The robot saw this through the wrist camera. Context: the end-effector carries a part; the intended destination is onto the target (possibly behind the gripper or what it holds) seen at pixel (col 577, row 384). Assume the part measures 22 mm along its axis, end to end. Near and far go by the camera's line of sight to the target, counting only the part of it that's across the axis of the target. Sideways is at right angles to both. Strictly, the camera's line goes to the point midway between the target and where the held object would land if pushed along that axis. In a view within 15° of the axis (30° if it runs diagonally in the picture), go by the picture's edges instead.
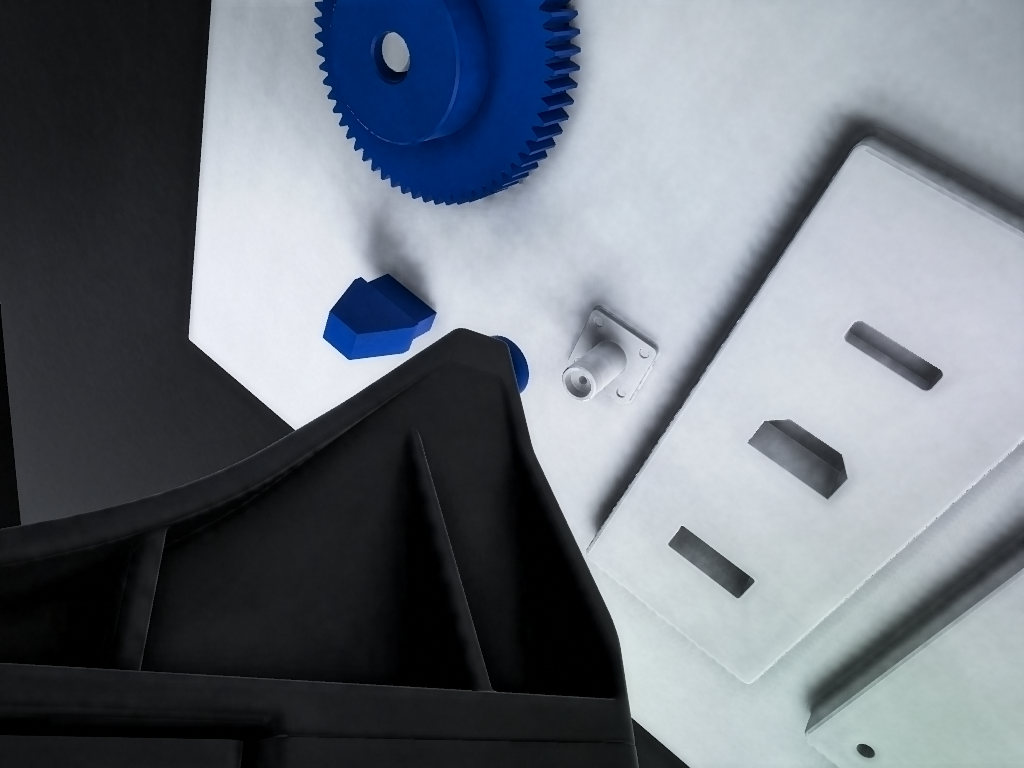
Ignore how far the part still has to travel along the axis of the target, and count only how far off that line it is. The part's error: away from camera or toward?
Away from the camera.
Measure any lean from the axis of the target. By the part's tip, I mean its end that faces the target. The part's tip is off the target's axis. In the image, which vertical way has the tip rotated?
Down
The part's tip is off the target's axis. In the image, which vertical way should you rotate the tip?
Up
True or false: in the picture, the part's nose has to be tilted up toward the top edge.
True
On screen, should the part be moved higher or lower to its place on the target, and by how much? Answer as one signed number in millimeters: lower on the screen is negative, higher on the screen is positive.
-13 mm
